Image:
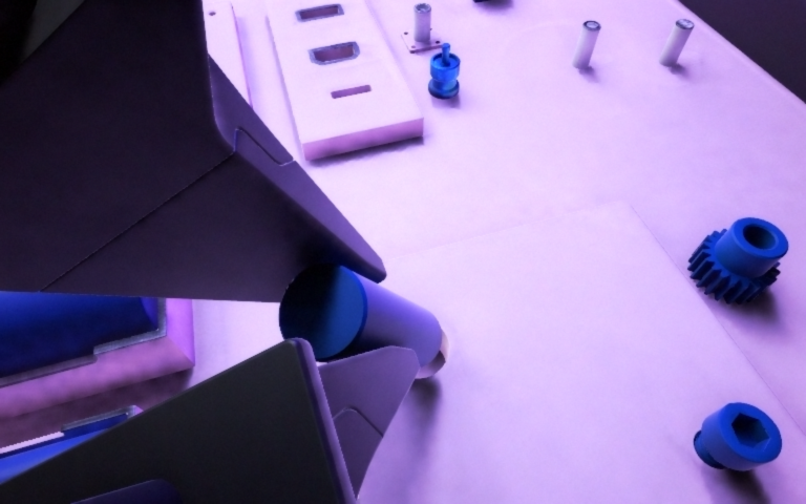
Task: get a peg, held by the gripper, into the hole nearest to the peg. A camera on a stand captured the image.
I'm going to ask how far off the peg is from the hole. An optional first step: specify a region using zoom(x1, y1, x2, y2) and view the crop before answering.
zoom(220, 60, 580, 420)
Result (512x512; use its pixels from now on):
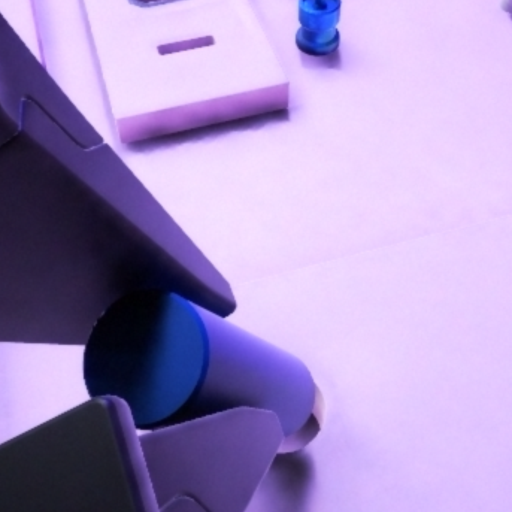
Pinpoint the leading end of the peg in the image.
[272, 394]
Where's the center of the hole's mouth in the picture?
[279, 408]
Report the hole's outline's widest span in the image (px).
91 px
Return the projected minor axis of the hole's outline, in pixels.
84 px
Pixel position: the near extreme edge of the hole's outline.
[279, 452]
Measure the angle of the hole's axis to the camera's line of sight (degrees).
24.3°
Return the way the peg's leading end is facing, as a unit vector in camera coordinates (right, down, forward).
[0.31, 0.25, 0.92]
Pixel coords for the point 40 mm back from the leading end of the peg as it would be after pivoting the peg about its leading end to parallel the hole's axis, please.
[271, 260]
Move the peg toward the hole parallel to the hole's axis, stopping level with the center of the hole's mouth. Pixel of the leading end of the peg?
[272, 414]
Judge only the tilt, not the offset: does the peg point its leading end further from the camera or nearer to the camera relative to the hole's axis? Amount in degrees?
further, 20.6°
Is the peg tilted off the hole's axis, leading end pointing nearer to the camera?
no
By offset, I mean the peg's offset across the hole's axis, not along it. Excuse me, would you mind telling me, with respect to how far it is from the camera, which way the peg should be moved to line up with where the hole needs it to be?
Farther from the camera
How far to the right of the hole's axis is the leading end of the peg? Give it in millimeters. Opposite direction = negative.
-1
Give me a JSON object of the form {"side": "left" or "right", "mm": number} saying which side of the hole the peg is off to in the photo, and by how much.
{"side": "left", "mm": 1}
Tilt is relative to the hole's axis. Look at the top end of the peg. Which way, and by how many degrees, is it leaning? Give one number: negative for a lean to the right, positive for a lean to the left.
+16.9°
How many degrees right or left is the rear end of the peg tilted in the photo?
16.9° left.
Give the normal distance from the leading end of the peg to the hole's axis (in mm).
2 mm
